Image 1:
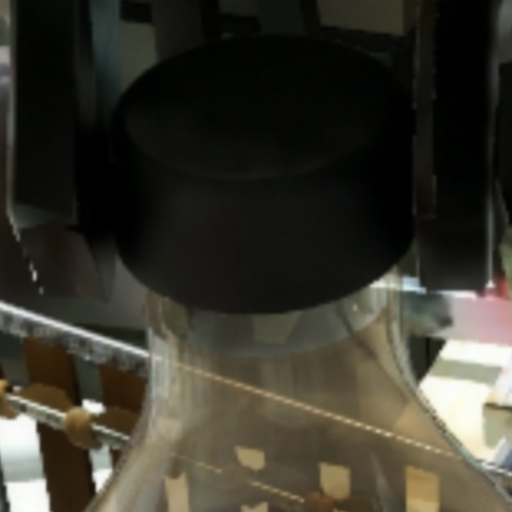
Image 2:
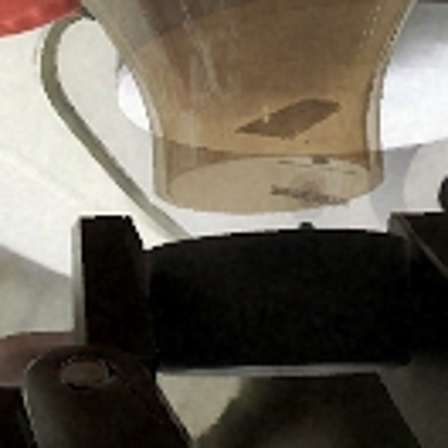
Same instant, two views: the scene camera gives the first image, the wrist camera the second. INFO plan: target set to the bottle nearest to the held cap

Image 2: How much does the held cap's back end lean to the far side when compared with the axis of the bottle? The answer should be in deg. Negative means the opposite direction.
5
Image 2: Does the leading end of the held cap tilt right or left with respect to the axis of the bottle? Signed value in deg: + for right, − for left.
-1
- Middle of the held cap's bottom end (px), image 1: (267, 226)
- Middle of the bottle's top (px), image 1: (274, 294)
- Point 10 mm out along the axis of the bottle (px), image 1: (266, 206)
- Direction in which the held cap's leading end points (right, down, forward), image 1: [0.02, 0.80, 0.60]
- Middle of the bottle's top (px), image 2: (267, 186)
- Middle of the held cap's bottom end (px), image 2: (270, 247)
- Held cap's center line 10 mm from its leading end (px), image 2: (275, 335)
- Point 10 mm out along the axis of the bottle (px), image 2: (272, 271)
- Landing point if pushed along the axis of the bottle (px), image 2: (267, 185)
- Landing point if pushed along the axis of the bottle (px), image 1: (273, 291)
